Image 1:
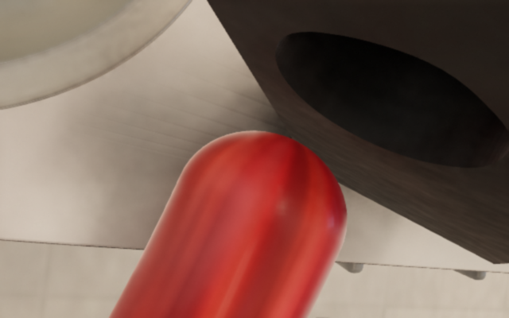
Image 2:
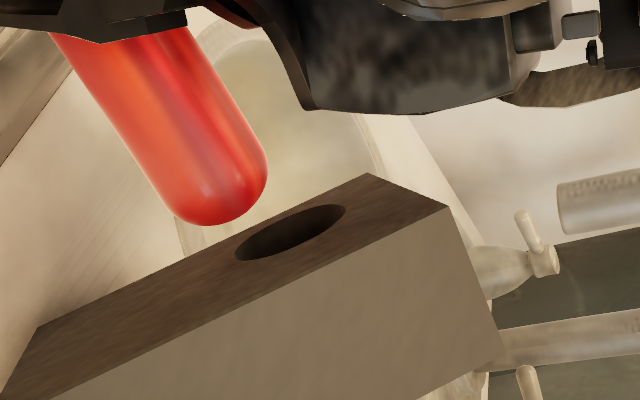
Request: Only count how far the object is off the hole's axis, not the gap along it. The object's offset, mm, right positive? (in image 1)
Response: -5.0 mm
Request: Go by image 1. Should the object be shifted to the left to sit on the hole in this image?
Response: No
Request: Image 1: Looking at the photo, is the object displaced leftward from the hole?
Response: Yes
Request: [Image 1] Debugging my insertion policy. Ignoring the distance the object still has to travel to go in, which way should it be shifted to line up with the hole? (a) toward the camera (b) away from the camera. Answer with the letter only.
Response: a
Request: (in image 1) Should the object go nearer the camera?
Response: Yes
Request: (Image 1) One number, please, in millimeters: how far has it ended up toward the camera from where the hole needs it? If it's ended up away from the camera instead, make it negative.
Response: -9.3 mm
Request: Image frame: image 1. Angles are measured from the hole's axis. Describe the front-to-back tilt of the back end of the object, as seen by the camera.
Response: Leaning away from the camera
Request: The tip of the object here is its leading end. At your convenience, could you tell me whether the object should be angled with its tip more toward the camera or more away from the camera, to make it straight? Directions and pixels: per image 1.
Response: Away
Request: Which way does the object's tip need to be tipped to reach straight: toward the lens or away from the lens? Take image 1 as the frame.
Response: Away from the lens, by 12°.
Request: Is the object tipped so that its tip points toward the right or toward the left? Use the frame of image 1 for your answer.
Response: Its tip points toward the right.
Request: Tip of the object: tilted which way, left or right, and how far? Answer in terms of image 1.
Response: 5° to the right
